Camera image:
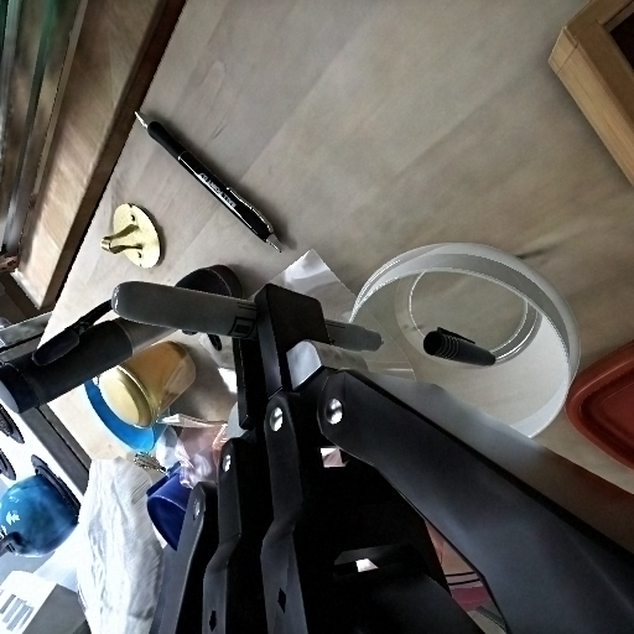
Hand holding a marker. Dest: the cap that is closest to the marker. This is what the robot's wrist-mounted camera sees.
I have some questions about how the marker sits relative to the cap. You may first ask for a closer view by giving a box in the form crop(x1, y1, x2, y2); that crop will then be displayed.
crop(270, 270, 440, 440)
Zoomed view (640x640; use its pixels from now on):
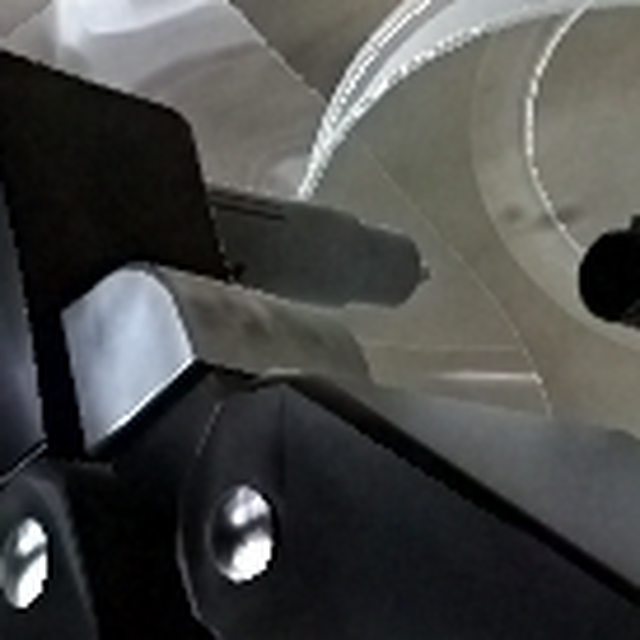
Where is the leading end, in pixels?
[427, 275]
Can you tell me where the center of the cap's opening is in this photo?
[613, 275]
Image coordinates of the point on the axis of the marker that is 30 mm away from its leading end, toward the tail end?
[244, 244]
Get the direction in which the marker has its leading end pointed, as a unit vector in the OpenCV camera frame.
[0.74, 0.15, 0.65]
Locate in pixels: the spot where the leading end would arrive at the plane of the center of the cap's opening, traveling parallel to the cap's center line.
[616, 324]
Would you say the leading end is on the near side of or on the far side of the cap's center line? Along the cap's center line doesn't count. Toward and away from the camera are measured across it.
Near side
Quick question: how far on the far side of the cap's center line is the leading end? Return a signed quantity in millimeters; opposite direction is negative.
-2.6
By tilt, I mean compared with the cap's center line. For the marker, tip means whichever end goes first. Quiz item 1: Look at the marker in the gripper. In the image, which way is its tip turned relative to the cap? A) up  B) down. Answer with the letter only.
A
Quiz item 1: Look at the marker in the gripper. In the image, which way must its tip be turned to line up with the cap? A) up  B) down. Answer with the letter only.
B
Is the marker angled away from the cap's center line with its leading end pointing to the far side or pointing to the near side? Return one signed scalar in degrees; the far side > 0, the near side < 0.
10
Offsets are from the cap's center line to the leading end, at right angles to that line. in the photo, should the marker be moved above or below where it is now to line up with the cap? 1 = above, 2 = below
1
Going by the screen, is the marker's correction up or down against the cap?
The correction is up on the screen.
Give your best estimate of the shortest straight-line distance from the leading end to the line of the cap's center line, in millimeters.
6.7 mm
